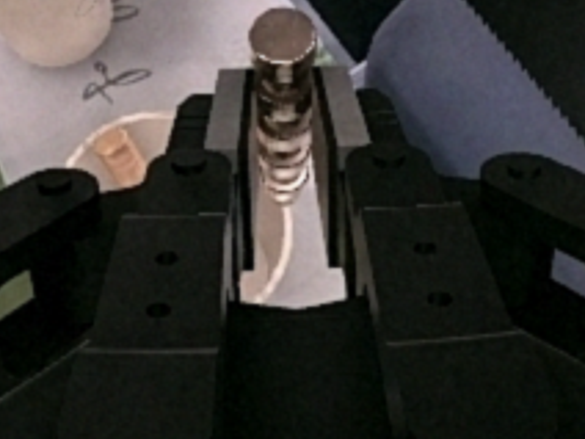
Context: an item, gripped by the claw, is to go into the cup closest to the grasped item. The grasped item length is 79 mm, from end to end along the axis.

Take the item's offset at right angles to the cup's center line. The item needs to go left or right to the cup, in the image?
Left
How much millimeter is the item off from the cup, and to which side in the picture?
33.6 mm to the right
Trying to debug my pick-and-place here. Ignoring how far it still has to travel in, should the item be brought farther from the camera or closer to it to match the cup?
Farther
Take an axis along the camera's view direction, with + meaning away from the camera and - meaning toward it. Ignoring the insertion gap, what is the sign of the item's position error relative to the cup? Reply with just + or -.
-
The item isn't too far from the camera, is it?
No, it isn't.
